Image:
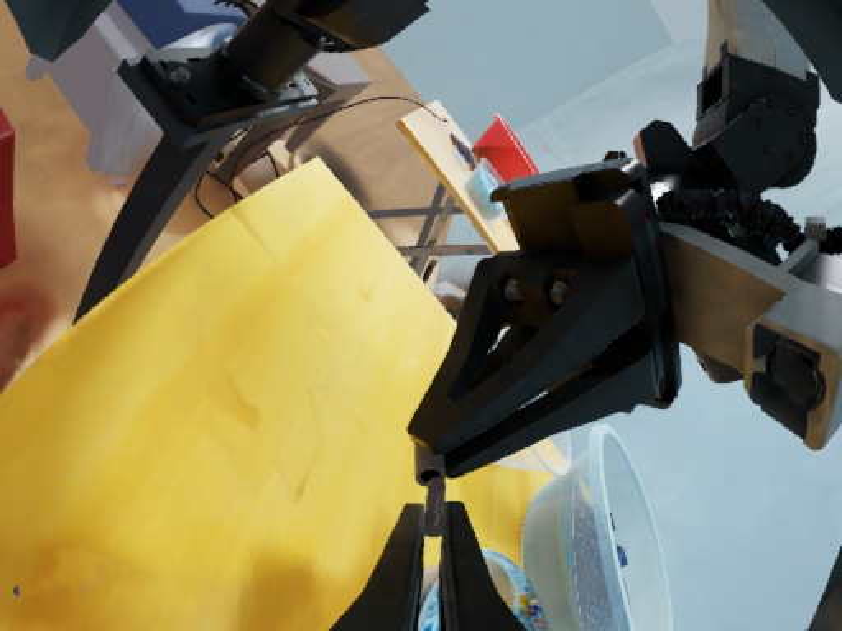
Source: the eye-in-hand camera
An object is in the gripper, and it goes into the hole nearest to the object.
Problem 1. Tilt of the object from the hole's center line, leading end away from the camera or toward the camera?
toward
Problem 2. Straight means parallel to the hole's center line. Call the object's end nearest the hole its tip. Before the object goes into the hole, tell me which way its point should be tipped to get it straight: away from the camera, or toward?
Away
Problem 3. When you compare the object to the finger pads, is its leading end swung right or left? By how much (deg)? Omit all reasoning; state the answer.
right, 3.3°
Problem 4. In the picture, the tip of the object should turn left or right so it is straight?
left
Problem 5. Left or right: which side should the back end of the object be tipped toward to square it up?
Right
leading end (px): (437, 482)
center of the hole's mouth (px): (430, 477)
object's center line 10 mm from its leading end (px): (434, 512)
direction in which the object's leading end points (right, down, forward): [0.10, -0.49, 0.87]
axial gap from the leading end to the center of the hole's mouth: 1.9 mm
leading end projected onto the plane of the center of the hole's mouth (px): (436, 477)
